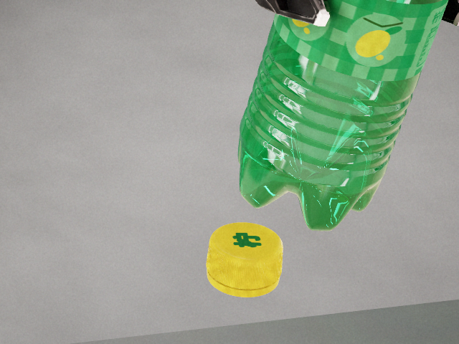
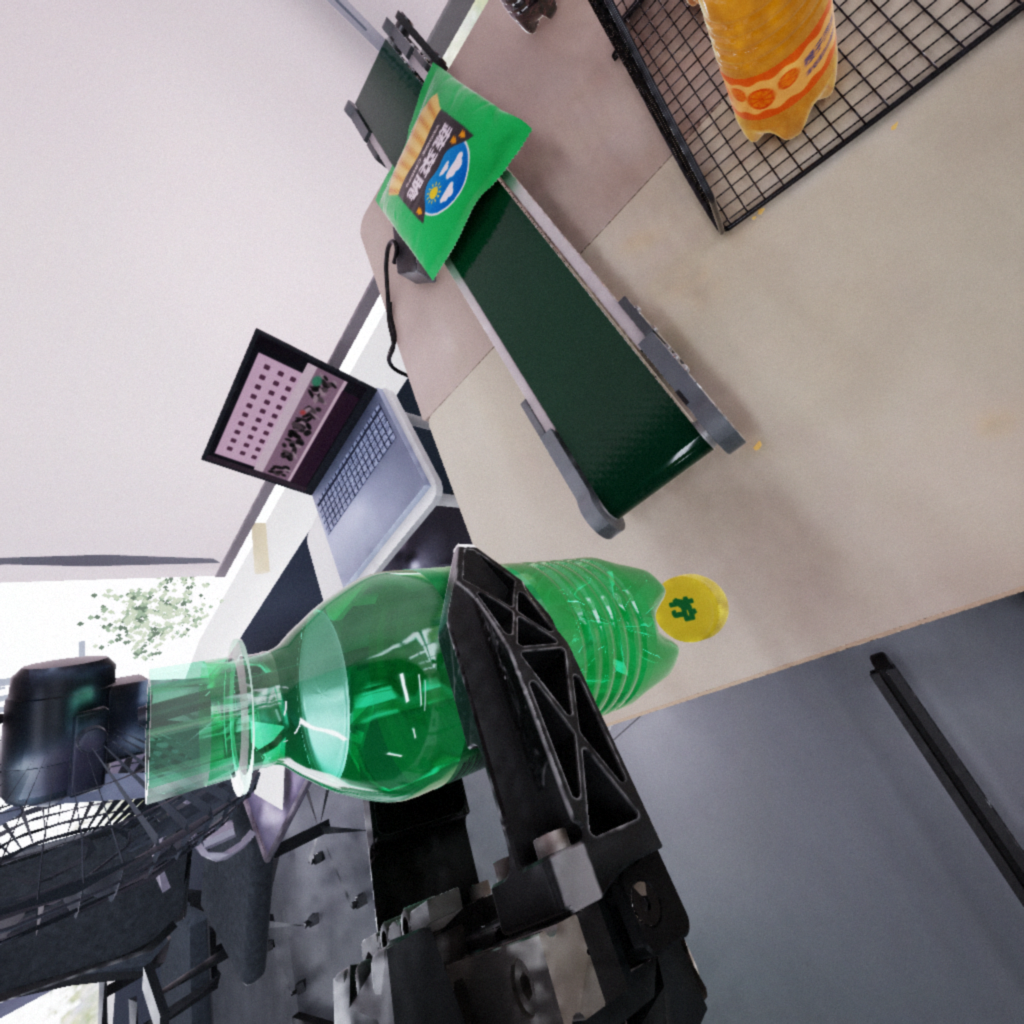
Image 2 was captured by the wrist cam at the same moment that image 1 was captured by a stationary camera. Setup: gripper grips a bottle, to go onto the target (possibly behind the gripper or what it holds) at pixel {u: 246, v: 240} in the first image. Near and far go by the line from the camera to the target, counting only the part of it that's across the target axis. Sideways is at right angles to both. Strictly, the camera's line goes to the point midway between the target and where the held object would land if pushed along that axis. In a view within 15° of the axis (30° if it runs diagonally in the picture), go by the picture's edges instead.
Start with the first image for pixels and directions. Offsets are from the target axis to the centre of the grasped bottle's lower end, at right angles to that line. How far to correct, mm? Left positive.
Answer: 17.7 mm
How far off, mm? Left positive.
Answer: -17.7 mm
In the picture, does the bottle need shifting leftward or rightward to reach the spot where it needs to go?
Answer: It needs shifting leftward.
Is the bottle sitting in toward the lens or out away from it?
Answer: out
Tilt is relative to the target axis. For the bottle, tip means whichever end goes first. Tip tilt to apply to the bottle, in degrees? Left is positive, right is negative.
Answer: -10°
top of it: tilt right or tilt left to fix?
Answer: left
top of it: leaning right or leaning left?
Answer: right
